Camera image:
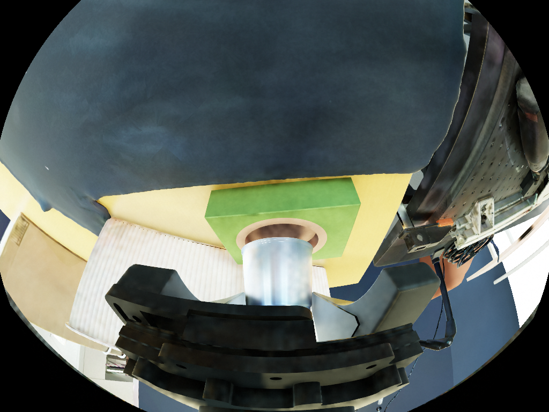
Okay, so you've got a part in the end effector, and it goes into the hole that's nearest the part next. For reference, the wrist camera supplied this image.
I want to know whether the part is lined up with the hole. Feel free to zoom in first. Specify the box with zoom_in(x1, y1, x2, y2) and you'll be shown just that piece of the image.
zoom_in(190, 190, 350, 350)
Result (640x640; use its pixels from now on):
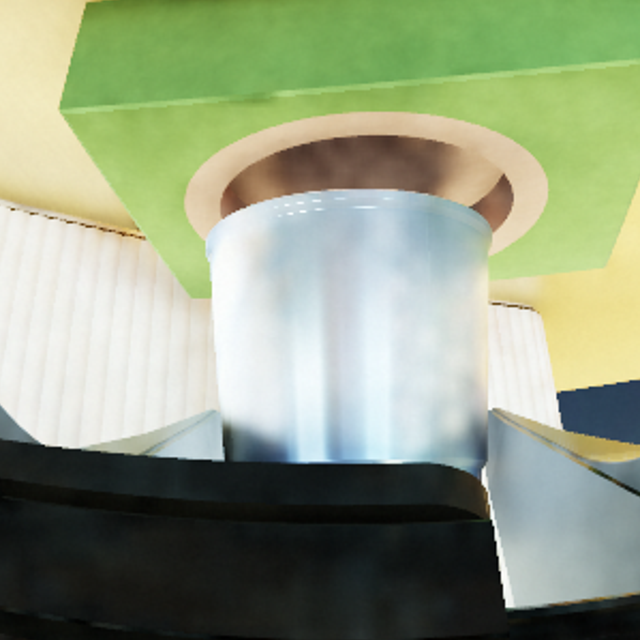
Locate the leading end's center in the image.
(348, 246)
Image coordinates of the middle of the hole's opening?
(366, 214)
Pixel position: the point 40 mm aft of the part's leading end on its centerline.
(354, 416)
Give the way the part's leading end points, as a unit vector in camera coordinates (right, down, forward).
[-0.03, -0.82, 0.57]
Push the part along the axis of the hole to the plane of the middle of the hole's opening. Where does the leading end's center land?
(348, 208)
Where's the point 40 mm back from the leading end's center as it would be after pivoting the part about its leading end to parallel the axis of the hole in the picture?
(352, 413)
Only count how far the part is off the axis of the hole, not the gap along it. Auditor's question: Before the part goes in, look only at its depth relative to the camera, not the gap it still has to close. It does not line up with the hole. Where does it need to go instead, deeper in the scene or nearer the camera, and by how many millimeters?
Deeper in the scene, 3.5 mm
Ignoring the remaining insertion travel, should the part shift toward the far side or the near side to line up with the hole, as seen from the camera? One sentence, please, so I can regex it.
It should shift toward the far side.
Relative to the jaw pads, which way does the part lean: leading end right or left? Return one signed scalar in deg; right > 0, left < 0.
-2
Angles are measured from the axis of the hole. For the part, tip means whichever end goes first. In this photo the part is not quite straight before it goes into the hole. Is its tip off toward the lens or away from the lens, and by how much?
Toward the lens, 5°
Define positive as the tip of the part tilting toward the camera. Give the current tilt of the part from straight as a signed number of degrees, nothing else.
5
